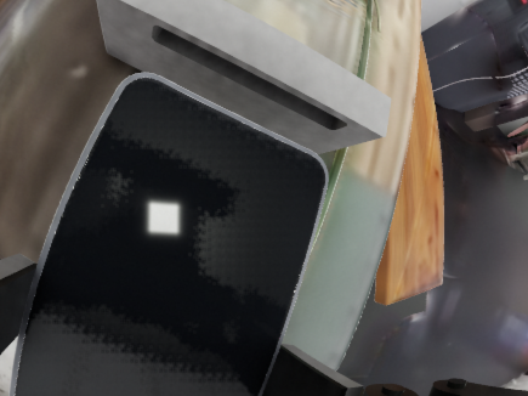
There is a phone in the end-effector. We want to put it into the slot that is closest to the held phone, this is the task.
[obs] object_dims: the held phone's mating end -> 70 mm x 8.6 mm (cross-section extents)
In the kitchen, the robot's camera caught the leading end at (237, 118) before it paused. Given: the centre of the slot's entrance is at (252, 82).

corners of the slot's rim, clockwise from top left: (152, 23), (350, 124), (332, 131), (151, 39)
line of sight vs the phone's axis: 66.6 degrees
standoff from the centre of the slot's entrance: 13.2 mm
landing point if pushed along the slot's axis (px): (251, 82)
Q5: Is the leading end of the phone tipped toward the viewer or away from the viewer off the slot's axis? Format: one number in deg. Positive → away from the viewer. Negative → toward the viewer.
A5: +4.1
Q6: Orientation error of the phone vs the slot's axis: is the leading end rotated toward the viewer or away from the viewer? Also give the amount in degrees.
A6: away, 4.1 degrees
